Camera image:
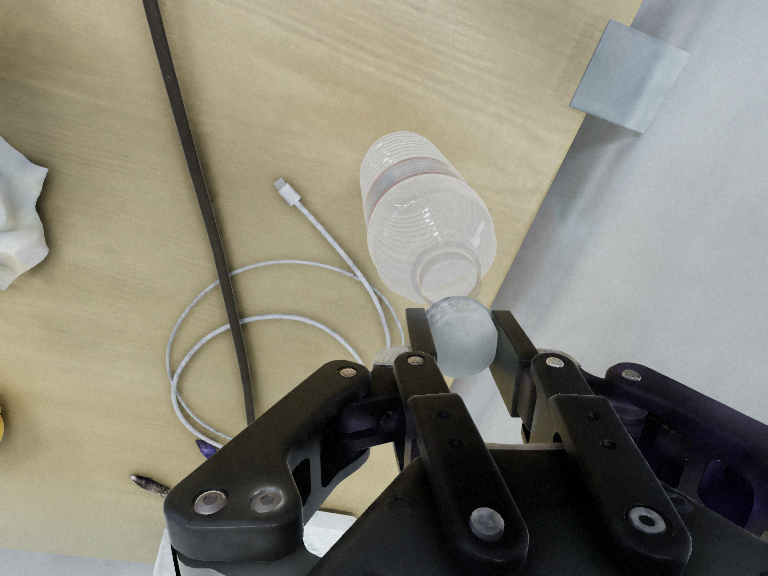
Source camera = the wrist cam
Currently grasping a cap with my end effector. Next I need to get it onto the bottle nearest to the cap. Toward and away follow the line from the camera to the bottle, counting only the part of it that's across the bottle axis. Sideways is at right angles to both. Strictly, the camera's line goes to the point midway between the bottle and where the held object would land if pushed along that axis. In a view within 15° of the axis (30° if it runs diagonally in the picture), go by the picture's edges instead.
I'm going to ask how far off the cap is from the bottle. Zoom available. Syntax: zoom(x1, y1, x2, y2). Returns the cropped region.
zoom(350, 210, 540, 400)
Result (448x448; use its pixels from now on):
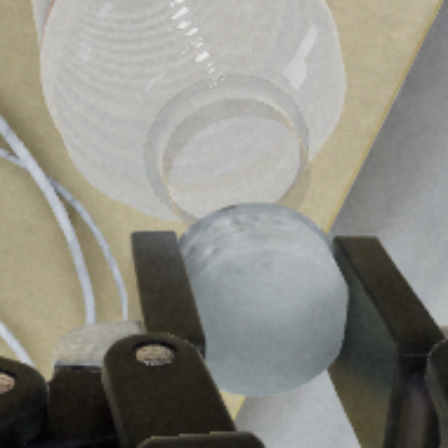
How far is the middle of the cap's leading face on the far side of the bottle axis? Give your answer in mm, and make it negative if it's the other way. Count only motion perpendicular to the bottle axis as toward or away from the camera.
4.1
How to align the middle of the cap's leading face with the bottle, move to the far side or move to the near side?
near side
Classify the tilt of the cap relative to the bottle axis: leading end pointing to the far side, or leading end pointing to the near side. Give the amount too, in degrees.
8° to the far side
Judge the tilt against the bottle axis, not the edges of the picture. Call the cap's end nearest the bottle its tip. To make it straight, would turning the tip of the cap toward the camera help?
Yes
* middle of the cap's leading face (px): [249, 285]
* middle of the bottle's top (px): [230, 162]
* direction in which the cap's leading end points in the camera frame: [-0.03, -0.36, 0.93]
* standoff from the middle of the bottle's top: 31.4 mm
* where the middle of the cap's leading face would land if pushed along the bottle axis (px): [212, 190]
